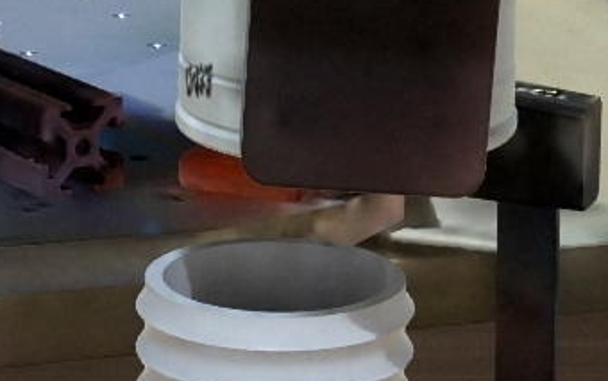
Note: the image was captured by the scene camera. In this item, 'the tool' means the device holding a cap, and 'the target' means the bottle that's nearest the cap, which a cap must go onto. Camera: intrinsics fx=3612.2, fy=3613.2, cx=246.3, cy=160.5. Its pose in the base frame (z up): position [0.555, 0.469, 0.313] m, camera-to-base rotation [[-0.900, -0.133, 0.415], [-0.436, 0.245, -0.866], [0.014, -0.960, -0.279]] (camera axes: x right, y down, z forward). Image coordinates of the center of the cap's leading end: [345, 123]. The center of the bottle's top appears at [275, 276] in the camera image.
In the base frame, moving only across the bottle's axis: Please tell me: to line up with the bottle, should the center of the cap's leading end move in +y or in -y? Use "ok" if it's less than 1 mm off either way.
+y
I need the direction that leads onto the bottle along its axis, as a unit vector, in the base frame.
[0.00, 0.00, -1.00]
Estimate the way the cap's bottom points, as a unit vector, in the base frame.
[0.00, 0.01, -1.00]
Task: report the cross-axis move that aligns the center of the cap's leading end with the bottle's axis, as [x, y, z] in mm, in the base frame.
[6.1, 1.9, 0.0]
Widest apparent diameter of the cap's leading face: 342 px
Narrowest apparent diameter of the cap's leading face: 89 px
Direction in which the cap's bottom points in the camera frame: [-0.01, 0.96, 0.27]
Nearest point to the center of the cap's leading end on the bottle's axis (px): [278, 120]
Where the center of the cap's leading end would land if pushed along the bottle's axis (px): [342, 280]
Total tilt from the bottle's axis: 0 degrees
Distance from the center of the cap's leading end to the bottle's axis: 6.4 mm
